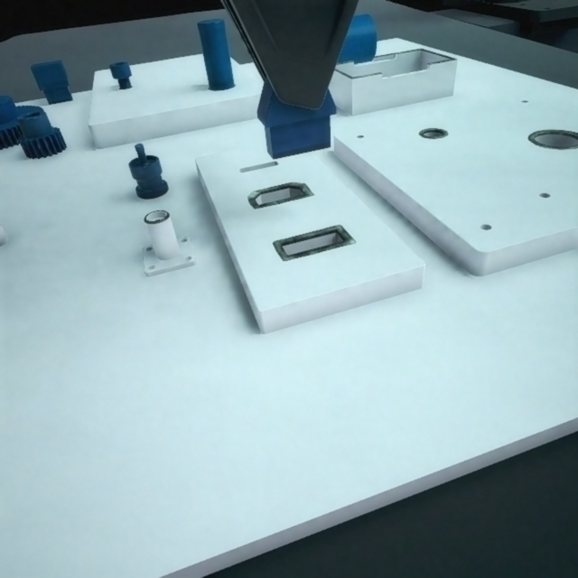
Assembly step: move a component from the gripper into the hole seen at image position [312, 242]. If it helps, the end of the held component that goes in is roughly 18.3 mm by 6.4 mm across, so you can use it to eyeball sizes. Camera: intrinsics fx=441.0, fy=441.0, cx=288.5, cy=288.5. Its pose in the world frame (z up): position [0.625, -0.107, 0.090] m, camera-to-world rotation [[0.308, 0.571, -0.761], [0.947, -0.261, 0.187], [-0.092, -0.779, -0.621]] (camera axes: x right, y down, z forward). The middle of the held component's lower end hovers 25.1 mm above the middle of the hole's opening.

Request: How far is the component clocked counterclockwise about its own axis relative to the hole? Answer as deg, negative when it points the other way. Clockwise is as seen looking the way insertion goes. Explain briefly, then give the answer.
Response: Across its bottom, its midline runs from [270, 155] to [327, 143]
Matched to the hole, that would run from [270, 155] to [327, 143]
So it's rolled about 0°
Final answer: 0
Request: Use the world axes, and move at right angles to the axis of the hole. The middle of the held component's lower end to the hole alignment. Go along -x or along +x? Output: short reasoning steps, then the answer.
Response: Move right ≈ 2.2 mm, along [0.31, 0.95, 0.00]
Move farther from the camera ≈ -12.8 mm, along [-0.95, 0.31, 0.00]
x: 2.2 × 0.31 + -12.8 × -0.95 = 12.8 mm
Final answer: +x
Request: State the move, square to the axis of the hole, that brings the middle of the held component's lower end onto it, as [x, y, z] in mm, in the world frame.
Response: [12.9, -1.9, 0.0]
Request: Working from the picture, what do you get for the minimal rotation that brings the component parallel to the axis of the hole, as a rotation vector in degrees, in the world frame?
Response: [0, -1, 0]
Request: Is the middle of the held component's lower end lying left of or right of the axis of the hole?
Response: Left
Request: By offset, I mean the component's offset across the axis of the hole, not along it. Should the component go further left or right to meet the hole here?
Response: right
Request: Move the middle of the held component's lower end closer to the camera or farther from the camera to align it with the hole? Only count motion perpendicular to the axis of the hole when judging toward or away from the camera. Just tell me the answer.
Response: Closer
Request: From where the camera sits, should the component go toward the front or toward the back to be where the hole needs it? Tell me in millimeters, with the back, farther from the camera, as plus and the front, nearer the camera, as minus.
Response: -12.8 mm
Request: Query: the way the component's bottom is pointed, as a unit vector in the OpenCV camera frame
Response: [0.08, 0.77, 0.63]
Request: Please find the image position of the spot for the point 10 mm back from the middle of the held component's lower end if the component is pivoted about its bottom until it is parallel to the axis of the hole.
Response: [296, 115]
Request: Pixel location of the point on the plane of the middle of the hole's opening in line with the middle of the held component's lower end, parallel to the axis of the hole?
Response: [304, 222]
